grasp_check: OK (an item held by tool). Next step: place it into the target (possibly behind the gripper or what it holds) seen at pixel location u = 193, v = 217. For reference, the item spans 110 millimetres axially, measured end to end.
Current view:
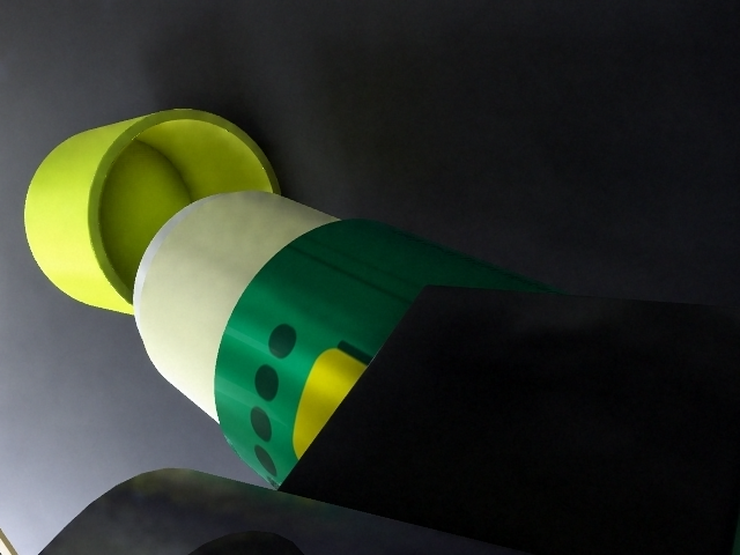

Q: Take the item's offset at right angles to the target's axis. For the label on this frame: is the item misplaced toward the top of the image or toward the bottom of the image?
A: Bottom
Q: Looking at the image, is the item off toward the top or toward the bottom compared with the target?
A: It's off toward the bottom of the image.
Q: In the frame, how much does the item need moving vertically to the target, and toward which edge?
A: 8.9 mm, toward the top edge
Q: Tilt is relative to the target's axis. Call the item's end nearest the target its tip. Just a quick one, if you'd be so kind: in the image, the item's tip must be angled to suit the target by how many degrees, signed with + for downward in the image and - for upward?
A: +14°
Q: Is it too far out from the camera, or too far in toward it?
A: Too far in toward the camera, 2.3 mm.
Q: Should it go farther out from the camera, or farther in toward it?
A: Farther out from the camera, 2.3 mm.
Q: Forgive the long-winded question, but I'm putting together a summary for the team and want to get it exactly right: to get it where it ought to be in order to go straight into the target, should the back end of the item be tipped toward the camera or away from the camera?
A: Toward
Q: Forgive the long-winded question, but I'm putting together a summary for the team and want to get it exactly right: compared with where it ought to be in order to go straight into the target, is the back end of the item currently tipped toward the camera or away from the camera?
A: Away
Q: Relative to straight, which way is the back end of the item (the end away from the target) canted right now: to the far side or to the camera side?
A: Far side
